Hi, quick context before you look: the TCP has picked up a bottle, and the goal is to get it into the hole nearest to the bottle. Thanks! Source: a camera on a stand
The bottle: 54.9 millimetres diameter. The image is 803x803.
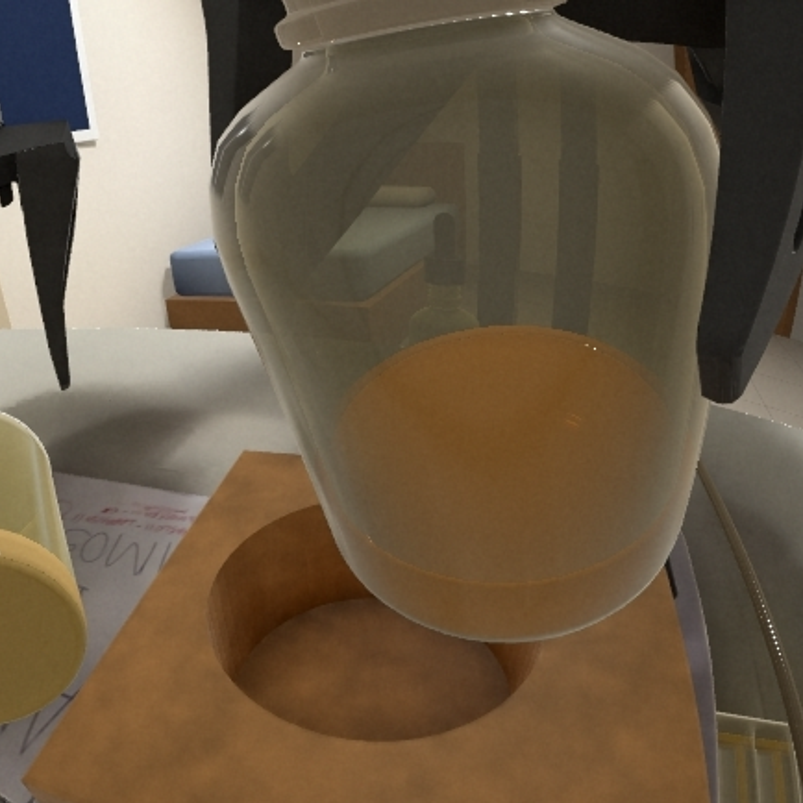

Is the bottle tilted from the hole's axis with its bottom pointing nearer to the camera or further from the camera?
Further

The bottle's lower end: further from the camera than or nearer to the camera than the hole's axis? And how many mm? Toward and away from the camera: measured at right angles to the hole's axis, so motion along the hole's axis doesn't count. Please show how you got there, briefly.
Bottom at [506, 494], hole at [377, 594]
Gap along the axis ≈ 16.3 mm
Pushed straight in, it lands at [492, 573]
Its miss has a component of 33.7 px further from the camera
Scale that way ≈ 4.04 px/mm
Offset = 33.7 / 4.04 = 8.3 mm
=> Further, 8.3 mm

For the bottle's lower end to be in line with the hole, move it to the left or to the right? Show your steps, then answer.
Bottom at [506, 494], hole at [377, 594]
Gap along the axis ≈ 16.3 mm
Pushed straight in, it lands at [492, 573]
Its miss has a component of 111.8 px to the right
Scale that way ≈ 5.91 px/mm
Offset = 111.8 / 5.91 = 18.9 mm
=> Left

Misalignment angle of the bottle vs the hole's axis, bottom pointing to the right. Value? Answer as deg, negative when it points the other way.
+10

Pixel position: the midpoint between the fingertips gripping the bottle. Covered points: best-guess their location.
[434, 301]

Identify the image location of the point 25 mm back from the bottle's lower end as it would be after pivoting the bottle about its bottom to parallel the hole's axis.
[524, 339]
